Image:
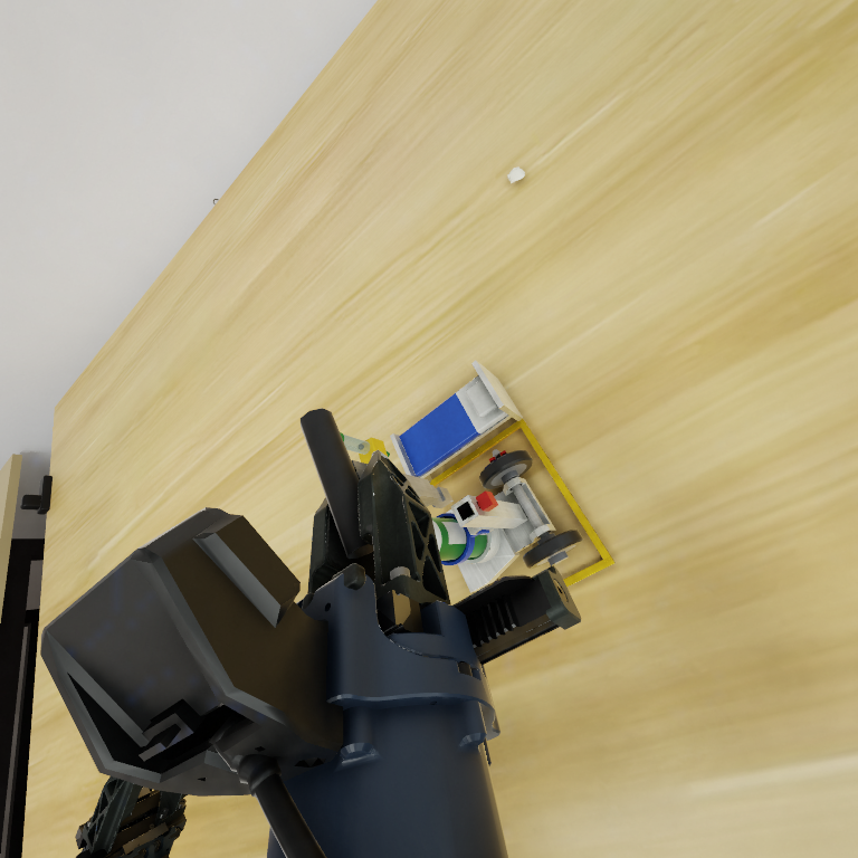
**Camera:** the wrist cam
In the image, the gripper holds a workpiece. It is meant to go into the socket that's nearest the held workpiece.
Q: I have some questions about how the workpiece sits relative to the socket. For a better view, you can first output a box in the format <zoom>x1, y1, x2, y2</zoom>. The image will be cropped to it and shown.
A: <zoom>390, 460, 510, 580</zoom>
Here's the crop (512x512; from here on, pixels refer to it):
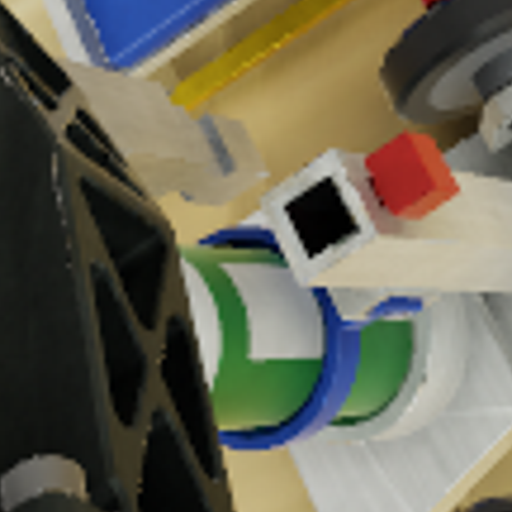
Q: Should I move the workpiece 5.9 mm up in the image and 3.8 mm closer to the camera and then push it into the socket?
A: No. That move goes the wrong way. Swing the workpiece's rear end 5° farther from the camera, pivoting on its leading end. Move the workpiece 5.9 mm down in the image and 3.8 mm closer to the camera. Then slide it straight in.
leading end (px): (242, 165)
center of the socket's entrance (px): (315, 216)
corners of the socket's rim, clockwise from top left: (275, 204), (326, 169), (357, 229), (304, 264)
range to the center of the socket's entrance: 25.7 cm
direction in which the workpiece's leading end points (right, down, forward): [0.45, 0.23, 0.86]
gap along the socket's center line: 17.3 mm
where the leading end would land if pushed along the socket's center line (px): (297, 174)
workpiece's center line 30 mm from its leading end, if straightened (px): (127, 148)
